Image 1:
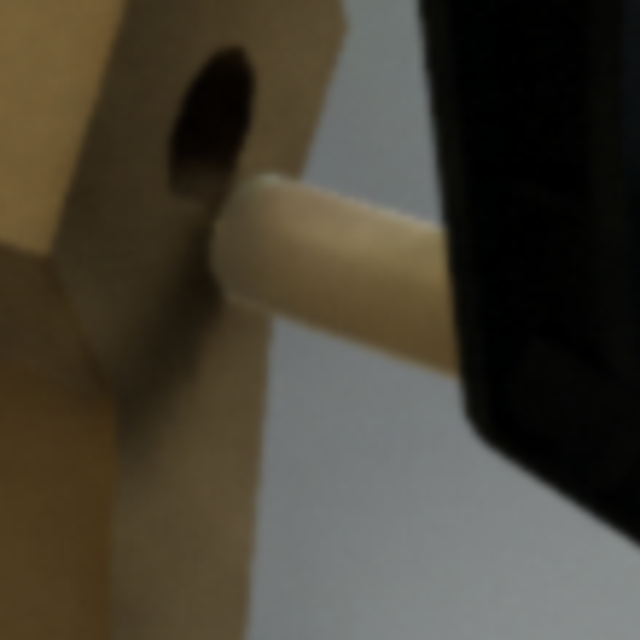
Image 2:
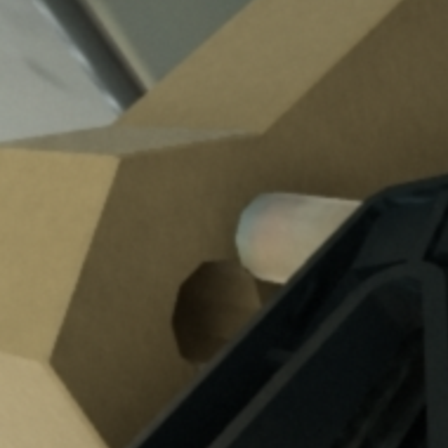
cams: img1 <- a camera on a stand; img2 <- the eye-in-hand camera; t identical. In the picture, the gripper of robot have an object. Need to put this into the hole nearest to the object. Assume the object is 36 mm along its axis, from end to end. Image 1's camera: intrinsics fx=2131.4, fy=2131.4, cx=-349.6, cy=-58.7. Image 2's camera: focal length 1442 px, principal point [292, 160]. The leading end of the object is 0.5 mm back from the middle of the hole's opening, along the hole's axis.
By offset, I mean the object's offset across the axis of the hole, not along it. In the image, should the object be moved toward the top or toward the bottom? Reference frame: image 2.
Bottom
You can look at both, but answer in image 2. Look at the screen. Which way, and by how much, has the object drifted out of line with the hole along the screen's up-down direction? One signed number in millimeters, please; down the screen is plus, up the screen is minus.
-7 mm
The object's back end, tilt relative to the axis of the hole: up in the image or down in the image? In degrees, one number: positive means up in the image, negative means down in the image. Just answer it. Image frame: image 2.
-1
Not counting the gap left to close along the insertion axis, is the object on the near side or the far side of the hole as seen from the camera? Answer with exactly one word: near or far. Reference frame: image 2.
far
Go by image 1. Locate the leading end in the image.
[236, 232]
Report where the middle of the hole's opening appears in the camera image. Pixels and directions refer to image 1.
[212, 129]
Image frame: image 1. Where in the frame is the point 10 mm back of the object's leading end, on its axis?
[407, 289]
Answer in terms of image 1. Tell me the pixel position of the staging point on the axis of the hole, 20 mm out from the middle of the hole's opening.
[588, 246]
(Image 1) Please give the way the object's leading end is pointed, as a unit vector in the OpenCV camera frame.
[-0.73, -0.21, 0.65]
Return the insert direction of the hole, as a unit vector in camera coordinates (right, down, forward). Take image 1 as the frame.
[-0.74, -0.23, 0.63]
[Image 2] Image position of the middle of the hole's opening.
[217, 316]
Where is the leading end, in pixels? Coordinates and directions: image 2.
[264, 234]
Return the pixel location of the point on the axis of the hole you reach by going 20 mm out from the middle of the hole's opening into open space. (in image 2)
[394, 350]
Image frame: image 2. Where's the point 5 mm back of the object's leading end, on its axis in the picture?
[304, 240]
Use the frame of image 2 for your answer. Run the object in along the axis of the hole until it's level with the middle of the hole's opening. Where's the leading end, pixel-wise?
[259, 234]
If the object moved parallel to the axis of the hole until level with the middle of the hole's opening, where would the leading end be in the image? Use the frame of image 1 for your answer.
[227, 229]
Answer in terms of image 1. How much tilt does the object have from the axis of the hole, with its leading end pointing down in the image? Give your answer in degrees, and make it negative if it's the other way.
0
